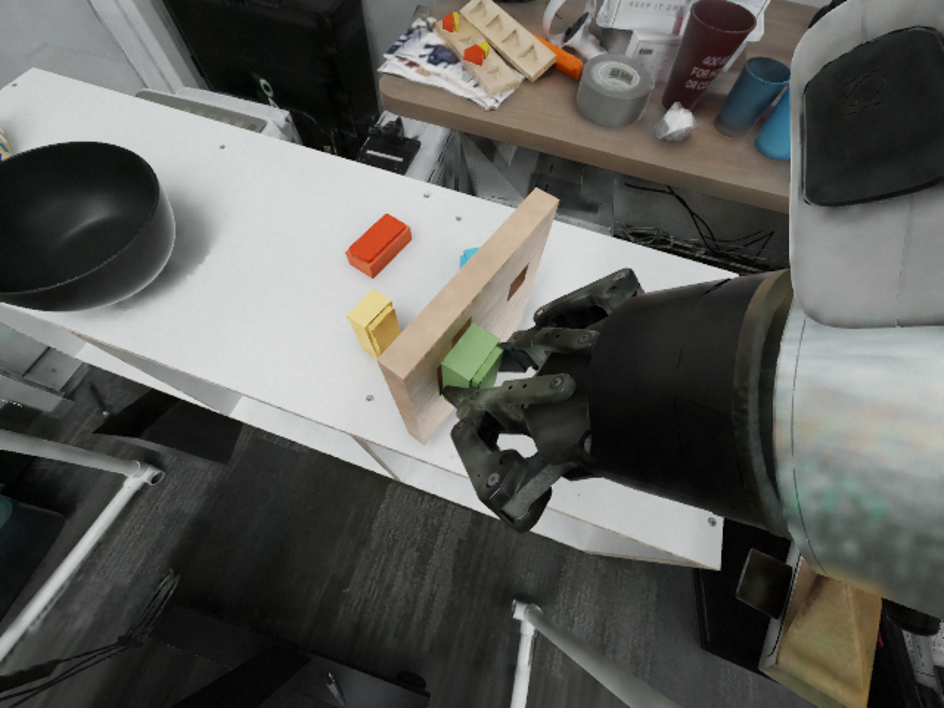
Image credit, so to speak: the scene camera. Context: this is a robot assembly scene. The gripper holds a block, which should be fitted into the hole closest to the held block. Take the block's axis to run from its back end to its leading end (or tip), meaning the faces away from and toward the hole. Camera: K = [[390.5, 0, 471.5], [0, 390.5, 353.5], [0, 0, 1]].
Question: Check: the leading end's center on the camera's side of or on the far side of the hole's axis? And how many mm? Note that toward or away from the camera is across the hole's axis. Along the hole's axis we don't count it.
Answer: Unclear from this view: probably between 1 mm to the camera's side and 15 mm to the far side. A closer look or another angle would help.

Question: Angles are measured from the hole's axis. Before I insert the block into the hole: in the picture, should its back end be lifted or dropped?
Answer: Dropped

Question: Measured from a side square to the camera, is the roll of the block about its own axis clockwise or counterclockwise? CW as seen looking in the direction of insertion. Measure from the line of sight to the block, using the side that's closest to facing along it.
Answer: clockwise

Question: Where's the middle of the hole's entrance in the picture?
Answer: (454, 360)

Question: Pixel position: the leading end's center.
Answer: (457, 364)

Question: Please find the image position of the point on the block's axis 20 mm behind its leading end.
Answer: (483, 380)

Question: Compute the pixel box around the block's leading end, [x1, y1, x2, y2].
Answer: [441, 322, 473, 399]

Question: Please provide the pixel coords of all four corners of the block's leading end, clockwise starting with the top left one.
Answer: (473, 322), (469, 365), (443, 399), (441, 362)

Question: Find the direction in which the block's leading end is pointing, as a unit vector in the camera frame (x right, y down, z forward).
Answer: [-0.83, -0.52, 0.21]

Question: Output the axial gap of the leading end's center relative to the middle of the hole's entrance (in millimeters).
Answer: 2 mm

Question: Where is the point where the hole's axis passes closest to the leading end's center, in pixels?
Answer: (456, 361)

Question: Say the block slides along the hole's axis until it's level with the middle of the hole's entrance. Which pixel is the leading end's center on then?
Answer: (455, 362)
